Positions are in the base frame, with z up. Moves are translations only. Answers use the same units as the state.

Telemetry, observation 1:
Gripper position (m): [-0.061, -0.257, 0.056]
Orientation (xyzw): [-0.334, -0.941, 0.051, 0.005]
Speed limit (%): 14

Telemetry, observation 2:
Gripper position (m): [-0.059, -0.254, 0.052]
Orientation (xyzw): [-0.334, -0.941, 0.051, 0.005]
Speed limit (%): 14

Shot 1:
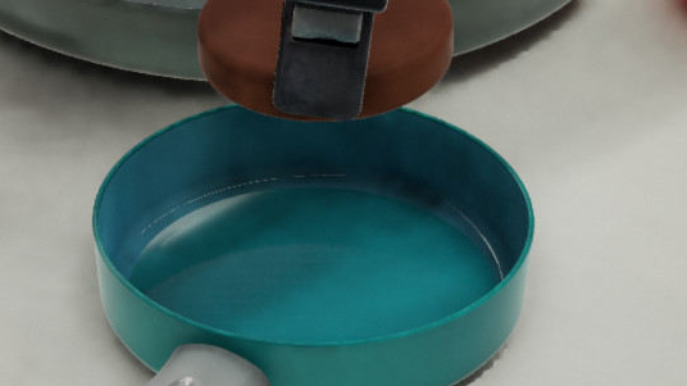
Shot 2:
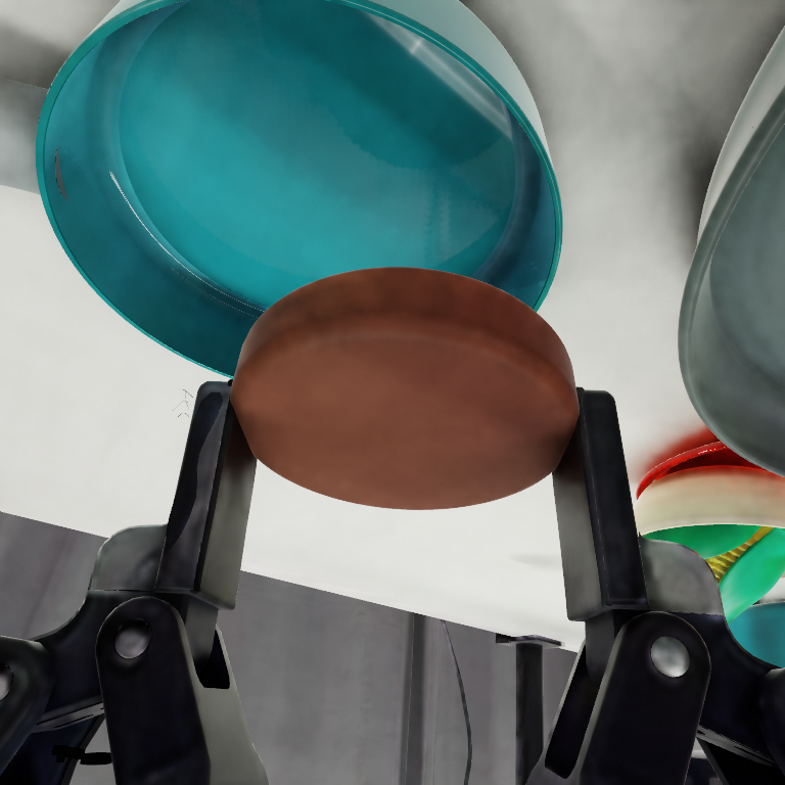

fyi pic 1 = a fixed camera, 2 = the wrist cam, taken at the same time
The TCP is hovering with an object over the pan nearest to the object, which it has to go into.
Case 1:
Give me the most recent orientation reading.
[-0.334, -0.941, 0.051, 0.005]
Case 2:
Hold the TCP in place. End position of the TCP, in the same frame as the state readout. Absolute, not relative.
[-0.059, -0.254, 0.052]
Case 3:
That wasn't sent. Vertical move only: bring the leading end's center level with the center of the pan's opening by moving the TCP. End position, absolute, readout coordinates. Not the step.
[-0.059, -0.254, 0.020]
